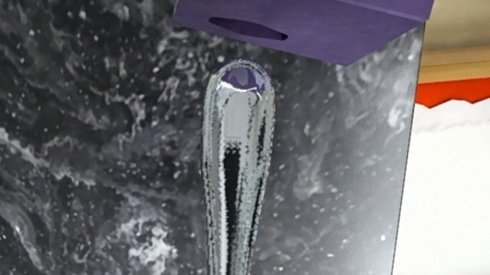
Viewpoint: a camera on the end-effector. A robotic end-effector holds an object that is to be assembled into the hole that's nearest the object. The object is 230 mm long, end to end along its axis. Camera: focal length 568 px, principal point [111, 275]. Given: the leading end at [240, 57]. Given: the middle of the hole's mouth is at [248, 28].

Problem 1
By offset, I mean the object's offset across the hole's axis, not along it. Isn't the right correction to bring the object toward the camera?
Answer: No
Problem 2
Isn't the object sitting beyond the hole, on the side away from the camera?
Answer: No
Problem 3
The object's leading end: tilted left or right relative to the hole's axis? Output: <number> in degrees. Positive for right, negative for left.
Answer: -11.5
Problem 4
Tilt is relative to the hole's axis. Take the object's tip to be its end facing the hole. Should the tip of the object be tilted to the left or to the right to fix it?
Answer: The tip should be tilted to the right.
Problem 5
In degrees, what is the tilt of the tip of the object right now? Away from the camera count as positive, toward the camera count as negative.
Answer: -2.6°
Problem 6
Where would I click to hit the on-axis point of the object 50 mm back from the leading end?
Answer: [231, 240]
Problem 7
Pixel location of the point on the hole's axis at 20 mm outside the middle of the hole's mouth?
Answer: [230, 101]
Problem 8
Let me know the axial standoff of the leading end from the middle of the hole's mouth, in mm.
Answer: 8 mm
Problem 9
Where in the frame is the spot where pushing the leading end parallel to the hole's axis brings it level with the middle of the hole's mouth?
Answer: [248, 26]
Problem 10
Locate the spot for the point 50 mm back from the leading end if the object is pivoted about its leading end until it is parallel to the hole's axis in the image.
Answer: [196, 235]
